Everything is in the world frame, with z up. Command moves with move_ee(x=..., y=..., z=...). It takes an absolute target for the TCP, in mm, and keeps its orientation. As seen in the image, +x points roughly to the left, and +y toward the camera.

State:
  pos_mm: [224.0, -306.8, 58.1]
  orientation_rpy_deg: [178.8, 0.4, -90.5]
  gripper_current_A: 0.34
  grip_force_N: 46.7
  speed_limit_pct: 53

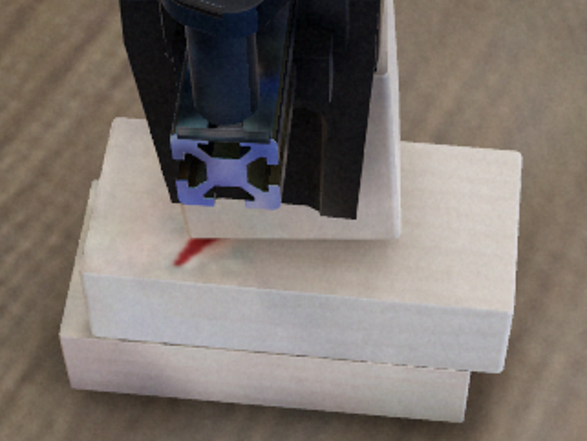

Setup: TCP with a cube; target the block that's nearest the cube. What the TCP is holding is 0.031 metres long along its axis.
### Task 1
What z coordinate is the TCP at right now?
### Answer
58.1 mm
